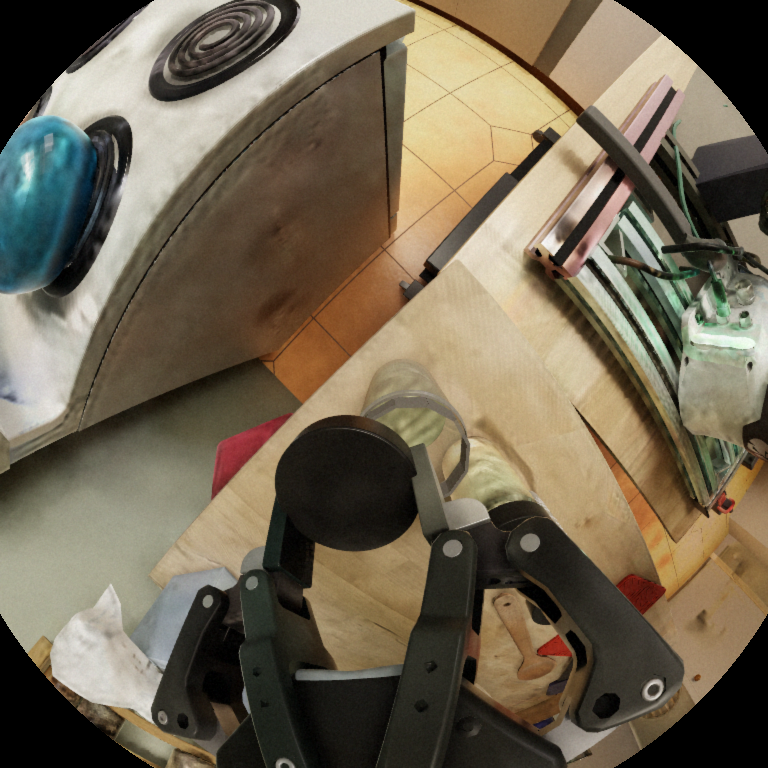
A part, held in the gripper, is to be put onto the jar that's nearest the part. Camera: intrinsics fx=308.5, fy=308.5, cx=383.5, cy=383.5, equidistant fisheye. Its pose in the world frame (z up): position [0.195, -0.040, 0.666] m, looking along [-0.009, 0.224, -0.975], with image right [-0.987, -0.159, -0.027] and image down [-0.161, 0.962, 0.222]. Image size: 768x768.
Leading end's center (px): (350, 479)
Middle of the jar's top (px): (411, 460)
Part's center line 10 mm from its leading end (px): (346, 493)
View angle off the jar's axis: 27°
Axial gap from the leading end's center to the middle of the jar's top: 2.4 mm
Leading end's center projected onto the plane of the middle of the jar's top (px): (351, 476)

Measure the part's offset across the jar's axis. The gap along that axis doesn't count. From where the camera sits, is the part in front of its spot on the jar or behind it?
behind

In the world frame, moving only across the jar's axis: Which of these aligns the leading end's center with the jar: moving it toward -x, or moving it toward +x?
-x

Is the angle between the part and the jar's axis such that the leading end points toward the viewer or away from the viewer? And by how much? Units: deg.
Away, 1°

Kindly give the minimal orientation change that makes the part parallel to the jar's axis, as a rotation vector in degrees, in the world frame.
[-1, -1, 0]

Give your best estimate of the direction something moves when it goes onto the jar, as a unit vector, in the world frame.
[0.00, 0.00, -1.00]

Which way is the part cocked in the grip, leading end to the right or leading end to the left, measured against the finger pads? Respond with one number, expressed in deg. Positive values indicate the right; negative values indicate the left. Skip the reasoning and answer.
0

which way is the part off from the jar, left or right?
left

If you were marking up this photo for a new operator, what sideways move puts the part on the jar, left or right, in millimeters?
Right, 21.9 mm
